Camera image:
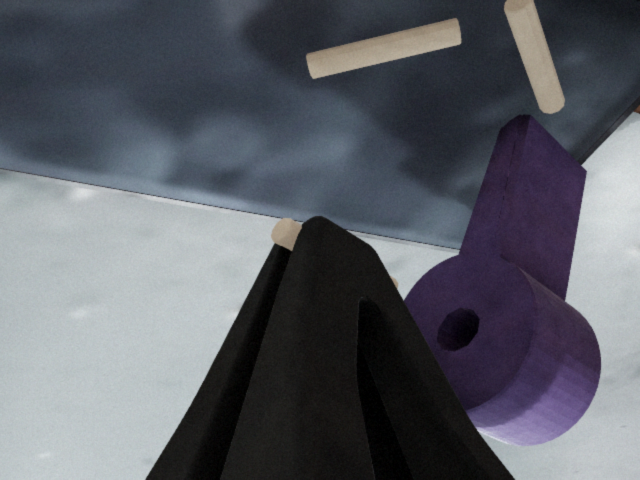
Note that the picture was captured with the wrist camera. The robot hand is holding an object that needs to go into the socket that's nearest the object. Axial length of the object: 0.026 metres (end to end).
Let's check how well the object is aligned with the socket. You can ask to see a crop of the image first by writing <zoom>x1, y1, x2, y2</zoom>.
<zoom>220, 130, 530, 440</zoom>
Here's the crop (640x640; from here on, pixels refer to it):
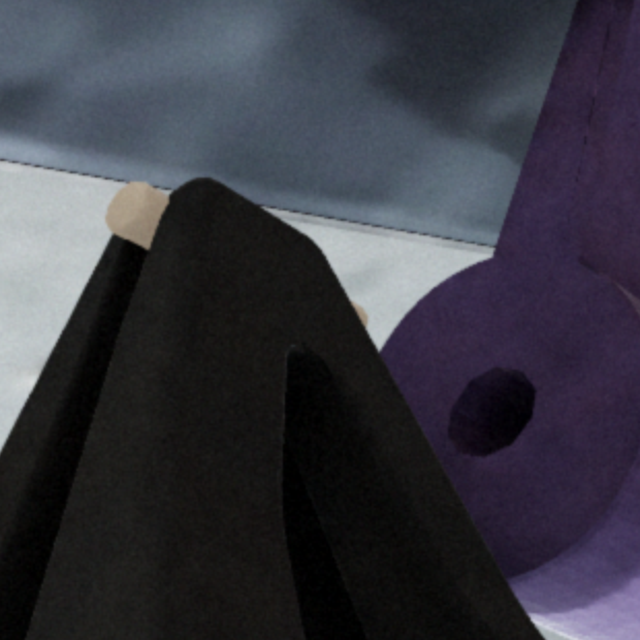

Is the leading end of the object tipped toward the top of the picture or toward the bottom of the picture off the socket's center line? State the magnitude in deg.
Up, 0.6°

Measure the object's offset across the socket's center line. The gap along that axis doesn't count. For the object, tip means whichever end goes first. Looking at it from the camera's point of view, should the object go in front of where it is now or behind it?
front
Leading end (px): (348,328)
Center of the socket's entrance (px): (491,411)
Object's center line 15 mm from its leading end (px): (228,262)
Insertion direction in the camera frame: [0.67, 0.39, 0.63]
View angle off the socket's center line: 38.9°
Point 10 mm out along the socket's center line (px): (425,373)
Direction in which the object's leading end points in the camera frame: [0.68, 0.39, 0.62]
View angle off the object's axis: 45.5°
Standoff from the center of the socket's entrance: 17 mm
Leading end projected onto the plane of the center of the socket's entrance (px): (461,393)
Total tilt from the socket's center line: 0.9°
